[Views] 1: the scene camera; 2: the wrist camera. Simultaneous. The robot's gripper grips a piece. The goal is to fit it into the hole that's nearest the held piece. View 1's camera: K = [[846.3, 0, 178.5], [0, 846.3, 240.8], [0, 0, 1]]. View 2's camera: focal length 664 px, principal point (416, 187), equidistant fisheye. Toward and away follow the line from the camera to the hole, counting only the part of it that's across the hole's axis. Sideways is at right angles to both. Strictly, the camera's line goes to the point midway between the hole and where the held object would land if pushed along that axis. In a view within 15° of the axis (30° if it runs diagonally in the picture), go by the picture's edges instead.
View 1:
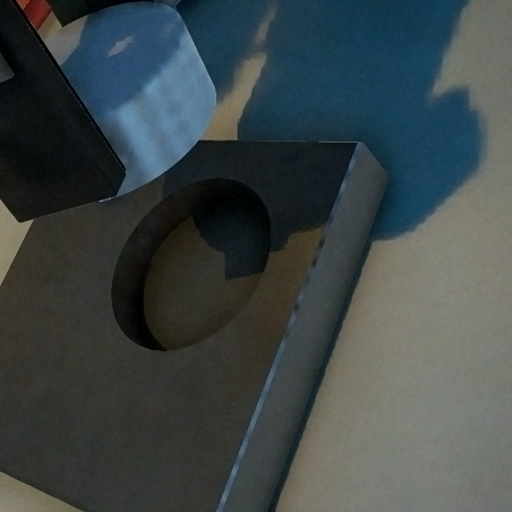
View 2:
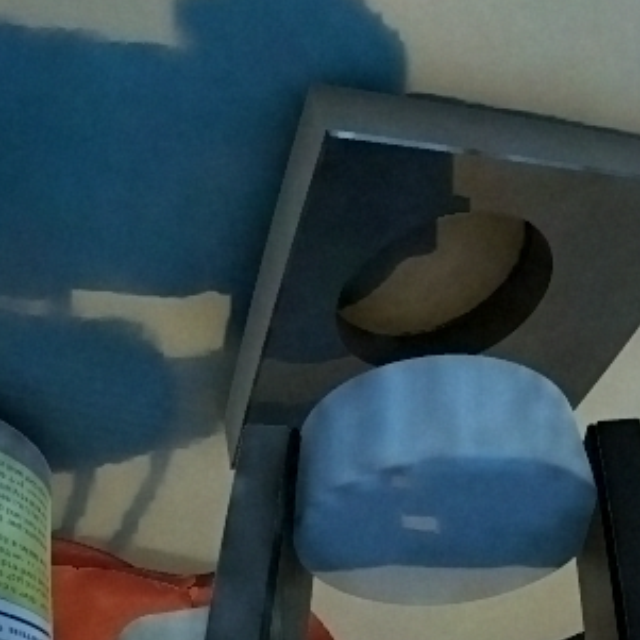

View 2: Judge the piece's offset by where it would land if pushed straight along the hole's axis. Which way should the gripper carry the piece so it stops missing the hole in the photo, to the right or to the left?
It should carry it to the right.
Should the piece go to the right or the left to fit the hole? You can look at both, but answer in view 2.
It should go to the right.
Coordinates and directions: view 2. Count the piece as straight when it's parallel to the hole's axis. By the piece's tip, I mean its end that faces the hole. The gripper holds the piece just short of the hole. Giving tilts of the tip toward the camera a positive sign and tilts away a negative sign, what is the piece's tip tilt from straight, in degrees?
-12°
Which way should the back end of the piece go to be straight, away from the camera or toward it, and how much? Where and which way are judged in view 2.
Away from the camera, 12 degrees.
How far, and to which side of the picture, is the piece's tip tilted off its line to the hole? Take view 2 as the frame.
9° to the right
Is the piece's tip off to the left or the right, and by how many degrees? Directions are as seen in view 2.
The right, 9°
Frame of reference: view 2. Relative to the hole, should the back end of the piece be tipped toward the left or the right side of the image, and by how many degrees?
Toward the right side, 9 degrees
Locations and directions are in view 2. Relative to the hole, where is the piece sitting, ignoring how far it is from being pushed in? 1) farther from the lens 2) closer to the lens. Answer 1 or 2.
2
